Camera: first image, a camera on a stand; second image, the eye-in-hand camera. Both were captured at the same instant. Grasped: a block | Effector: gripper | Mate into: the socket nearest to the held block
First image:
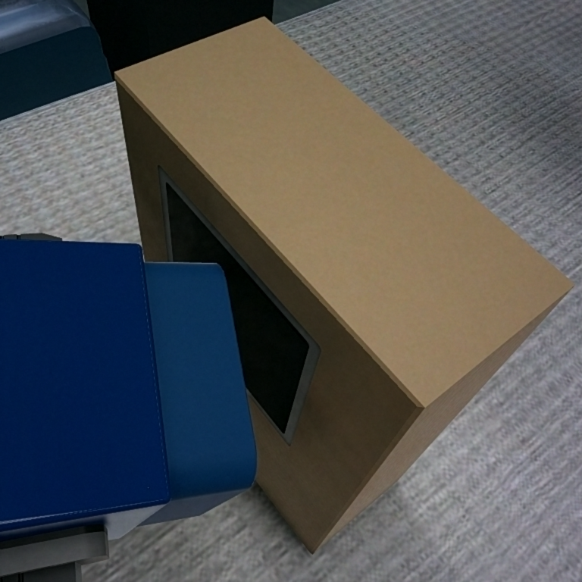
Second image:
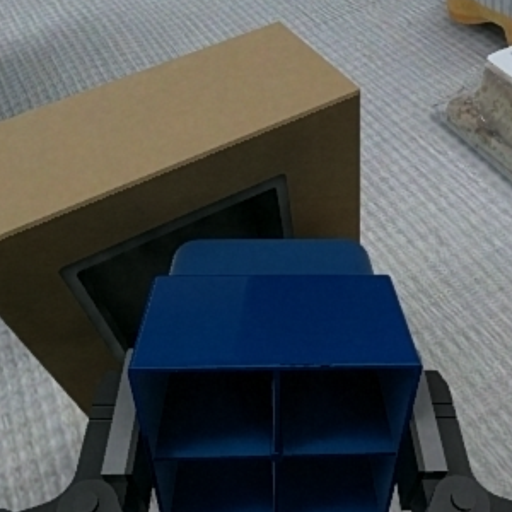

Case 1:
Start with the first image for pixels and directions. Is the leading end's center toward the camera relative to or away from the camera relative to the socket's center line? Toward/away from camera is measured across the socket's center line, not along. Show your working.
The first image: leading end at (207, 394), socket at (229, 317)
The second image: leading end at (272, 319), socket at (204, 297)
Let g be the gap along the axis, d the offset away from the first image's camera, and s the offset downward in the first image
s ≈ 15.6 mm
In the first image it looks 16.9 mm out along the axis: 0.95 g + 0.31 d - 0.01 s = 16.9
In the second image it looks 15.4 mm across the axis (right is positive): -0.49 d + 0.87 s = 15.4
Solving: g = 19.2 mm, d = -3.7 mm
So: toward

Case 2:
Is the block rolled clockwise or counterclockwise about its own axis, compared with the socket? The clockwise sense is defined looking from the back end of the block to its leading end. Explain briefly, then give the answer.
Across its leading end, its midline runs from (193, 300) to (223, 503)
Matched to the socket, that would run from (188, 310) to (229, 497)
So it's rolled about 11° clockwise
So: clockwise

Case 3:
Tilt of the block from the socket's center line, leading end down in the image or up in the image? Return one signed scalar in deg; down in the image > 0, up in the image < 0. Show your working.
Leading end at (207, 394)
50 mm back along its center line: (15, 410)
If it were straight, that would be at (42, 504)
The difference has a component of 93.7 px up in the image
At about 3.99 px/mm, that's 93.7 / 3.99 = 23.5 mm
Its back end leans asin(23.5 / 50) = 28° that way, so its leading end points down in the image
So: 28
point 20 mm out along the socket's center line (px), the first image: (173, 352)
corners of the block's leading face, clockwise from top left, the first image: (223, 251), (263, 481), (193, 519), (170, 338)
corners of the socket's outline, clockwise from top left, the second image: (74, 272), (276, 186), (295, 314), (146, 387)
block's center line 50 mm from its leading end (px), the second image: (274, 434)
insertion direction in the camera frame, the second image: [-0.48, -0.69, 0.54]
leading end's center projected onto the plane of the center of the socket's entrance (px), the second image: (247, 282)
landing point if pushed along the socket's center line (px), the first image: (260, 359)

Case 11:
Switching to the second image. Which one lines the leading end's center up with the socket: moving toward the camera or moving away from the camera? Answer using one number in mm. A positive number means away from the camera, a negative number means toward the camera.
-5.3

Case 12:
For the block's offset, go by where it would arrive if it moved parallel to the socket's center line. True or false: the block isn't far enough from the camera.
False
